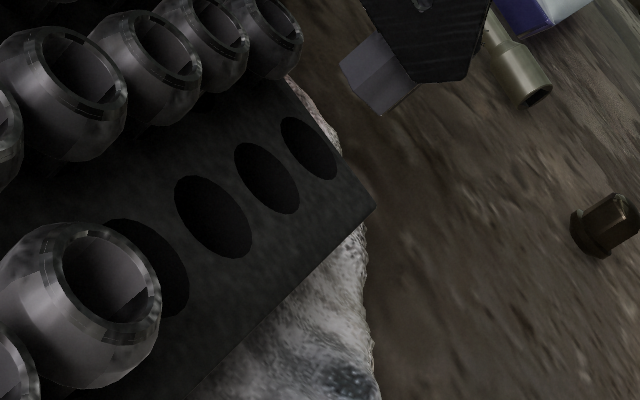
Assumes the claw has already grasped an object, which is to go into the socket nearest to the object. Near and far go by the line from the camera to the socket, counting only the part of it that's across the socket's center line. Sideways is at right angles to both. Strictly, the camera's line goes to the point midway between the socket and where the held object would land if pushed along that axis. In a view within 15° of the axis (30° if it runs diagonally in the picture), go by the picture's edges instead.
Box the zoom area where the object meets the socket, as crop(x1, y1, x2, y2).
crop(260, 30, 440, 210)
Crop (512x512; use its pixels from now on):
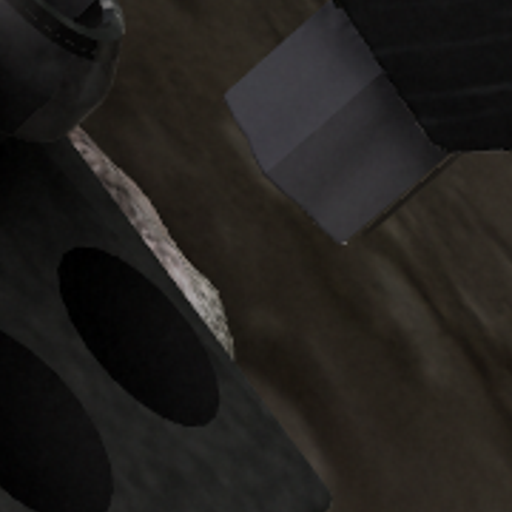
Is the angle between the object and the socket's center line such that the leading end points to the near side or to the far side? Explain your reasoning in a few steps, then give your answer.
If it were straight, the object would be seen about 69° from end-on
It's seen about 74° from end-on
Its tail end leans 74 - 69 = 5° to the far side, so its leading end points to the near side
=> Near side
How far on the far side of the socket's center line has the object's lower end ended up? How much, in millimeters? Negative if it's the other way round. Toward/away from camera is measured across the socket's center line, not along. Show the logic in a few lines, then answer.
Leading end at (295, 168), socket at (139, 336)
Gap along the axis ≈ 18.9 mm
Pushed straight in, it lands at (134, 305)
Its miss has a component of 15.9 px to the far side
Scale that way ≈ 5.17 px/mm
Offset = 15.9 / 5.17 = 3.1 mm
=> 3.1
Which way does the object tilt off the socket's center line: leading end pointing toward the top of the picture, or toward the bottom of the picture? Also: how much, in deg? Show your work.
Leading end at (295, 168)
10 mm back along its center line: (387, 88)
If it were straight, that would be at (386, 90)
The difference has a component of 1.0 px toward the top of the picture
At about 12.7 px/mm, that's 1.0 / 12.7 = 0.1 mm
Its tail end leans asin(0.1 / 10) = 1° that way, so its leading end points toward the bottom of the picture
=> 1° down
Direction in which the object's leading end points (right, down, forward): [-0.71, 0.58, 0.39]
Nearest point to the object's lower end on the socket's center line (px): (303, 198)
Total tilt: 5°
